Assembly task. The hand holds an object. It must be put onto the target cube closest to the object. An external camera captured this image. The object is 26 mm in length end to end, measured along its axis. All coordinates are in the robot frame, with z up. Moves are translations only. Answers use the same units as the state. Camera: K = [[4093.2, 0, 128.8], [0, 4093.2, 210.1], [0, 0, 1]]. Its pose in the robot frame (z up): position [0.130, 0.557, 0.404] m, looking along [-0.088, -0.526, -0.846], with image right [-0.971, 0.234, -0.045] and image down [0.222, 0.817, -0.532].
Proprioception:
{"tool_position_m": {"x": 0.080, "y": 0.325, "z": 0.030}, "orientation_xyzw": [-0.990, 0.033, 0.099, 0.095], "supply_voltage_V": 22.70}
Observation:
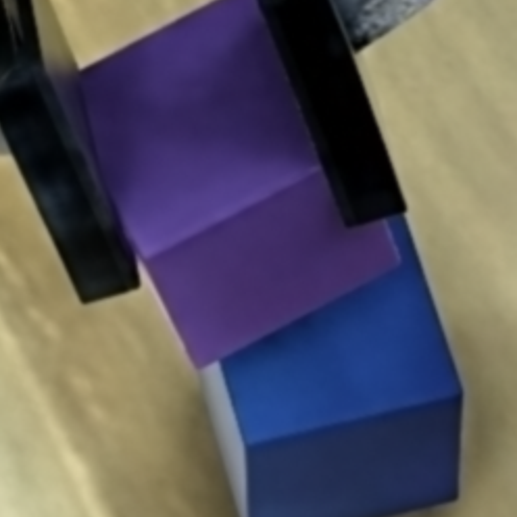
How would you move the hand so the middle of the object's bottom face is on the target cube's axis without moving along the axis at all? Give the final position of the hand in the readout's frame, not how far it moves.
{"x": 0.073, "y": 0.331, "z": 0.030}
